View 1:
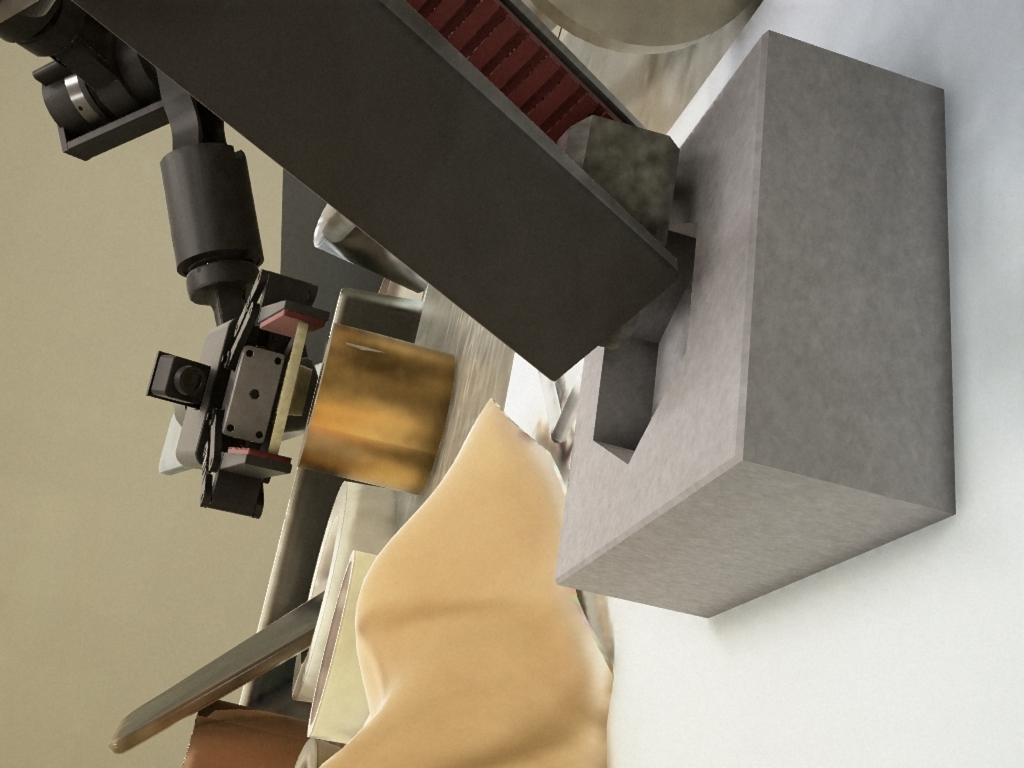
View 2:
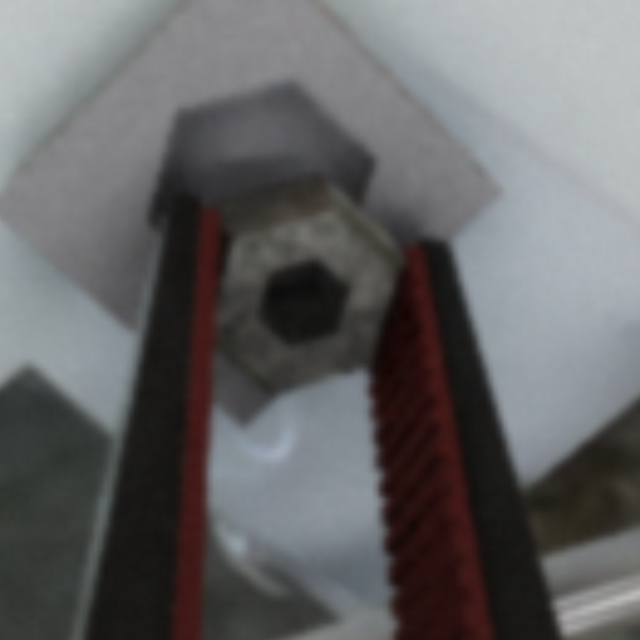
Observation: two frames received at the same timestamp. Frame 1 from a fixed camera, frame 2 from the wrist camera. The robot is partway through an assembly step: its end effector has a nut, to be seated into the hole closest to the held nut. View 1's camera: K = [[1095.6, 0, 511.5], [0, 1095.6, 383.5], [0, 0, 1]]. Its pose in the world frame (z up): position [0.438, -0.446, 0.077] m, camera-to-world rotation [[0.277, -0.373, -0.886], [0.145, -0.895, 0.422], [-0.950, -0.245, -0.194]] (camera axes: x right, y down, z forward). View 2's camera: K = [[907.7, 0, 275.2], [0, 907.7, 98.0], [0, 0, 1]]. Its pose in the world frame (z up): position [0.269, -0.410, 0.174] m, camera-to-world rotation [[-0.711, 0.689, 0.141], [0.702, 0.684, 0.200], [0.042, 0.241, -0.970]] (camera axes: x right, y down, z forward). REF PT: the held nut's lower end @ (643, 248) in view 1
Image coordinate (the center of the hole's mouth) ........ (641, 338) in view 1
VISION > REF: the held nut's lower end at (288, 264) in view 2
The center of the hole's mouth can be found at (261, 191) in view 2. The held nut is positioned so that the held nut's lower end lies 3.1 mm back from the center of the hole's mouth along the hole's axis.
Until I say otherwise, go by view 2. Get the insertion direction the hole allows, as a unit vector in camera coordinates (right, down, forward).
[-0.04, -0.24, 0.97]
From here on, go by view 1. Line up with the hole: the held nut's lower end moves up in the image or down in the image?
down
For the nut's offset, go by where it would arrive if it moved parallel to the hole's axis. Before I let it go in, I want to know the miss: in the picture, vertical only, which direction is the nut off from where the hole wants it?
Up
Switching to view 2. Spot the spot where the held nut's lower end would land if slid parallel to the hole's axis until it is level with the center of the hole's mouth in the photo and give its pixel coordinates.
(287, 257)
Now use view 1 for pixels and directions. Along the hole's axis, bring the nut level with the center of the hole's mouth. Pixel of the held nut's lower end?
(662, 254)
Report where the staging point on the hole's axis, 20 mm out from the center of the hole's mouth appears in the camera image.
(512, 303)
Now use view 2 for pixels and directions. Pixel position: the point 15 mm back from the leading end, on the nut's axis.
(303, 301)
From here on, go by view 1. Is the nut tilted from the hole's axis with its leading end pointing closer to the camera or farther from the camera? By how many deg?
closer, 6°
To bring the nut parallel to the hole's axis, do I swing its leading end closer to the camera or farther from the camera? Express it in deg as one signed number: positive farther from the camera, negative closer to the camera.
6
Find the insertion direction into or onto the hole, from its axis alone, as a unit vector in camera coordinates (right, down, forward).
[0.95, 0.25, 0.19]
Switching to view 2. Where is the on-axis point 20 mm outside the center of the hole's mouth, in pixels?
(265, 237)
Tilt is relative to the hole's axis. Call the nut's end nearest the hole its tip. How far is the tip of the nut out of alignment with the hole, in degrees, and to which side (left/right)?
6 degrees, left
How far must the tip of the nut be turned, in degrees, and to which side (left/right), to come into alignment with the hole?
6 degrees, right
